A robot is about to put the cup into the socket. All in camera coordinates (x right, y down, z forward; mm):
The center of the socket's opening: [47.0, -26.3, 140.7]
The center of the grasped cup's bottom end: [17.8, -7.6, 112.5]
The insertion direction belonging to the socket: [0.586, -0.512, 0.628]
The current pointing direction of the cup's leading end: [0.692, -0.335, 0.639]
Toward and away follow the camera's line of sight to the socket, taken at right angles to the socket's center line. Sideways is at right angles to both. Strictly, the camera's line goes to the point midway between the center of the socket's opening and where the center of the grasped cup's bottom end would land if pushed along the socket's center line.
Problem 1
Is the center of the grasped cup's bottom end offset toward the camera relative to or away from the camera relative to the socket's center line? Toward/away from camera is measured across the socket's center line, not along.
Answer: toward
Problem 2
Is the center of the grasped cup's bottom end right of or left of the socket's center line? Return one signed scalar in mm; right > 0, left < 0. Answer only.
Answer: -5.0
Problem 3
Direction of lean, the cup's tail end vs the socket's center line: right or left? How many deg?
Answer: 11° left
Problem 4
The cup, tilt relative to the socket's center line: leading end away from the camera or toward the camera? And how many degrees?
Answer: 3° away
